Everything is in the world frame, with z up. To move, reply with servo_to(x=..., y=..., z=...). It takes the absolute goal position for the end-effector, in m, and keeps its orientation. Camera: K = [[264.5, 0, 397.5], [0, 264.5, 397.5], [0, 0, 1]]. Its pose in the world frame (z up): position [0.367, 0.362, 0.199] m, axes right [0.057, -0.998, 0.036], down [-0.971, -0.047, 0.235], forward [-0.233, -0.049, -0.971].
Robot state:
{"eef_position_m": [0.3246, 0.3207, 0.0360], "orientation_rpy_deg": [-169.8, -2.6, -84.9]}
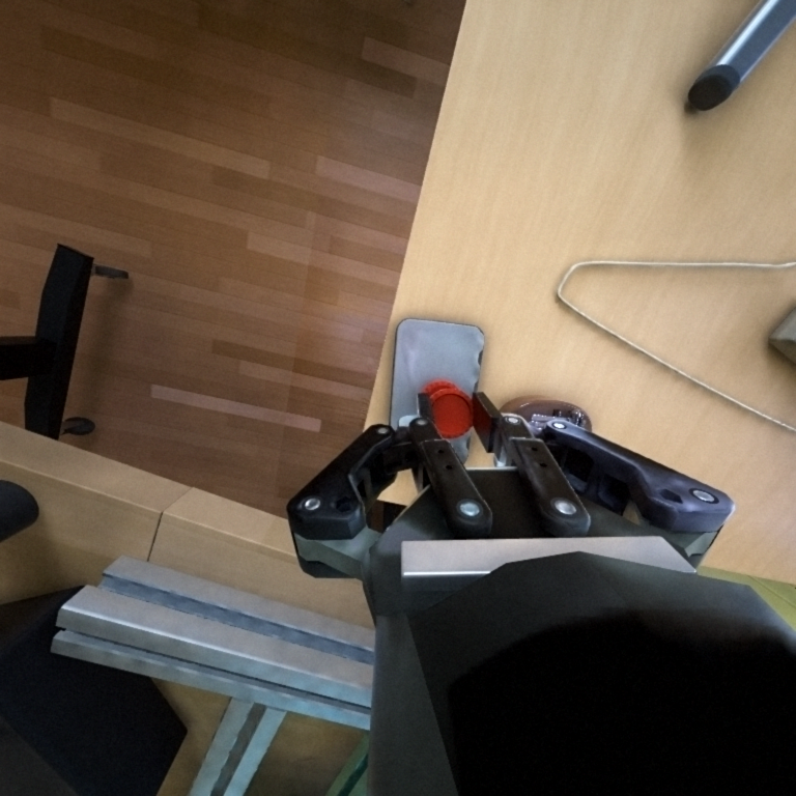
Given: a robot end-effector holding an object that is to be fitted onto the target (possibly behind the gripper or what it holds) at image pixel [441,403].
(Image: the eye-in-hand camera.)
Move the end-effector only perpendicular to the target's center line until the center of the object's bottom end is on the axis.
servo_to(x=0.3259, y=0.3219, z=0.0360)

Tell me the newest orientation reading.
[-169.8, -2.6, -84.9]
